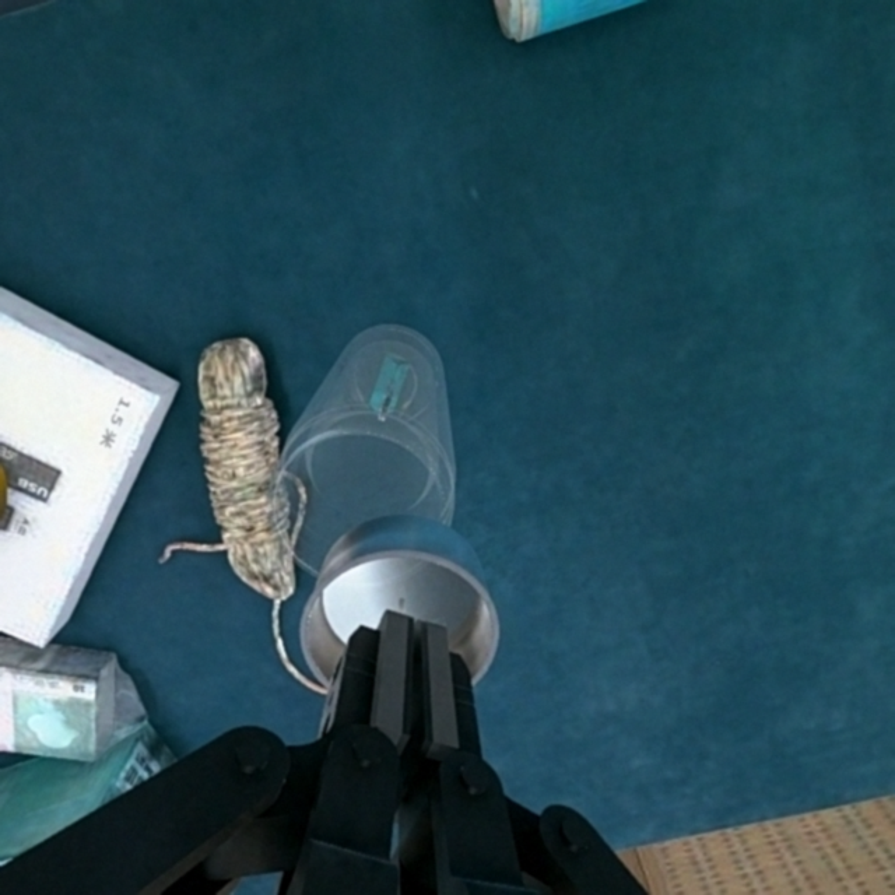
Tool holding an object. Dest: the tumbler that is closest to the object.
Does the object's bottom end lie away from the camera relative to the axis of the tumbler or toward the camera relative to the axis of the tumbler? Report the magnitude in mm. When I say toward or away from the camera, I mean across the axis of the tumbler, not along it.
away, 5.9 mm
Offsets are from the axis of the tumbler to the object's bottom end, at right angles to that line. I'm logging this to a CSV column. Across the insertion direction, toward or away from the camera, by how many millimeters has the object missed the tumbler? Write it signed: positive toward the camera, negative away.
-5.9
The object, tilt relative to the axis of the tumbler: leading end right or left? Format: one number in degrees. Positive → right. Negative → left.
-0.8
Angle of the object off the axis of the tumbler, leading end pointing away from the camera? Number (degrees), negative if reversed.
-0.2
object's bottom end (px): x=402, y=587
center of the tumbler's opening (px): x=360, y=511
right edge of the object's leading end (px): x=483, y=596
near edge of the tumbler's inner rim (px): x=370, y=435
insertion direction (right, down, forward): [-0.03, -0.36, 0.93]
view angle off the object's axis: 34.7°
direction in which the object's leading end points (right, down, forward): [-0.05, -0.36, 0.93]
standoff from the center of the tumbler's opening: 31.8 mm
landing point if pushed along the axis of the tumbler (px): x=405, y=533
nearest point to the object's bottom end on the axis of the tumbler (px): x=349, y=563
